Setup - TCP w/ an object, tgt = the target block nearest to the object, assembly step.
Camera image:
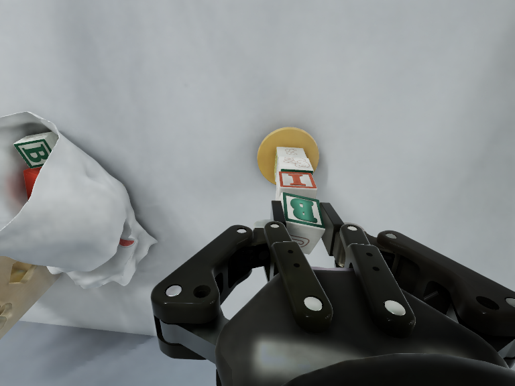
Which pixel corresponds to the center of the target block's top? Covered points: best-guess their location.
(296, 204)

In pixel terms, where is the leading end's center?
(294, 209)

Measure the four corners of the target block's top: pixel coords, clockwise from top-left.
(279, 186), (318, 188), (311, 220), (276, 218)

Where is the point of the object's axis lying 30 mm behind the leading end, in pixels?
(297, 239)

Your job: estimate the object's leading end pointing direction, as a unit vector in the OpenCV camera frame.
[0.03, -0.64, 0.77]

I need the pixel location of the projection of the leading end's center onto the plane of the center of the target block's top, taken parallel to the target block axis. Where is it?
(293, 204)

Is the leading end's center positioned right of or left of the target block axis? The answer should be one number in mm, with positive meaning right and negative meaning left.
-3

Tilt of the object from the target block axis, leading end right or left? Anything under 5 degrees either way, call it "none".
none

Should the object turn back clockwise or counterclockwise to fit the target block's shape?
counterclockwise

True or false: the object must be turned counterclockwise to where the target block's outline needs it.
True

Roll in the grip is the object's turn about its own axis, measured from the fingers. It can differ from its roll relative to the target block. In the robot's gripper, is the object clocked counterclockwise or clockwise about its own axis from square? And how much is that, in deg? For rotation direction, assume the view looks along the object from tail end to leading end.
clockwise, 13 degrees

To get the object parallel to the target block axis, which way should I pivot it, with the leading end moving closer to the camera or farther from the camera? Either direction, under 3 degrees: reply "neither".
farther

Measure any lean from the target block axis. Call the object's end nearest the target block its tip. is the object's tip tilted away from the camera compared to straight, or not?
no
